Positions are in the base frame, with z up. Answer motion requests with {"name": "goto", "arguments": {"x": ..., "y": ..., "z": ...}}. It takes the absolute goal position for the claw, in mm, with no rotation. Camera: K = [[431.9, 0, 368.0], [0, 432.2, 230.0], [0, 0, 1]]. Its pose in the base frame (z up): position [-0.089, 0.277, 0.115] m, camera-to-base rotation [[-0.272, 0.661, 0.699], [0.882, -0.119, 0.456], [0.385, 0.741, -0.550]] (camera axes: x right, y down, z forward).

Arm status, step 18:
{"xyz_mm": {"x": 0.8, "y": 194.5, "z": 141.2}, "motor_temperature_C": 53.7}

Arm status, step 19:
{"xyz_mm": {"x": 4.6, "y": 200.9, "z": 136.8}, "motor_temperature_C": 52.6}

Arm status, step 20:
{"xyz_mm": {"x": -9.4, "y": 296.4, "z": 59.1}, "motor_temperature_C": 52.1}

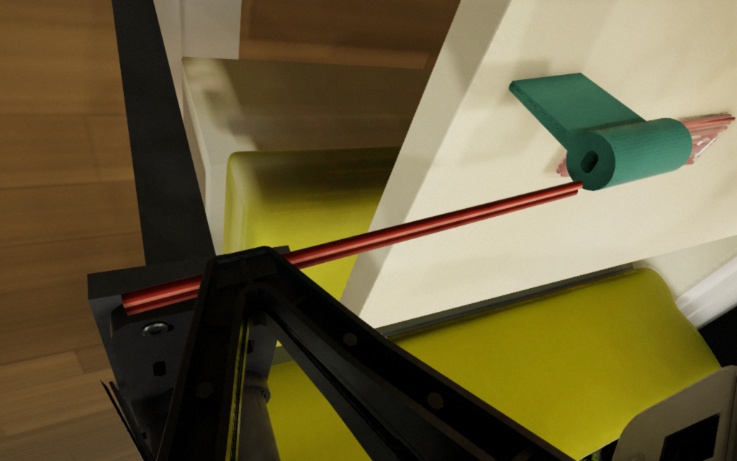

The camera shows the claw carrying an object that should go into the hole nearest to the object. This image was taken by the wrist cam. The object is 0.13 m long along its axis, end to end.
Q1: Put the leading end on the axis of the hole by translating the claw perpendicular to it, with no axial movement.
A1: {"name": "goto", "arguments": {"x": -11.9, "y": 296.0, "z": 51.9}}

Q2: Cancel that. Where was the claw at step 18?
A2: {"x": 0.8, "y": 194.5, "z": 141.2}

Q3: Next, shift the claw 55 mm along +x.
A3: {"name": "goto", "arguments": {"x": 45.6, "y": 296.4, "z": 59.1}}
